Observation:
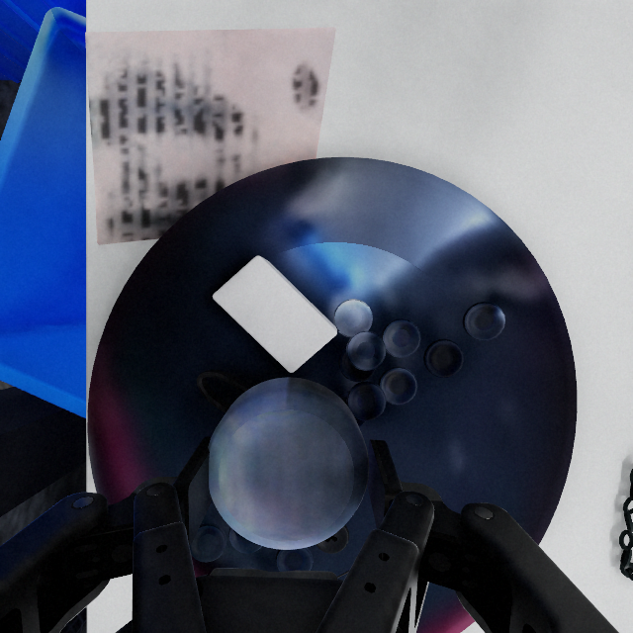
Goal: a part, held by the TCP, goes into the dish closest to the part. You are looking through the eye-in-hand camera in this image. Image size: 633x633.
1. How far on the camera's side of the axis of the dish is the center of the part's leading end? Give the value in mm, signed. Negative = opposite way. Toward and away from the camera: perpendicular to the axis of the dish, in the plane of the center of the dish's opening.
-9
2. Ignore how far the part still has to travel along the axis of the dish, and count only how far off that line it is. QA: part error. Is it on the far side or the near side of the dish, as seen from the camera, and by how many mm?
Far side, 9 mm
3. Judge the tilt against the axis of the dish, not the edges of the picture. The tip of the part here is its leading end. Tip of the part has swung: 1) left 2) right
1
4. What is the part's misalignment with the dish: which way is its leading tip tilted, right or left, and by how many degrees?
Left, 3.2 degrees
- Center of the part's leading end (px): [289, 448]
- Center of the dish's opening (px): [325, 425]
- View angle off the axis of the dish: 19.9 degrees
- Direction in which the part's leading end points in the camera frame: [0.00, -0.06, 1.00]
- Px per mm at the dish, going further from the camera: 2.0
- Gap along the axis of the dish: 13 mm
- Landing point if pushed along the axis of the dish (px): [292, 437]
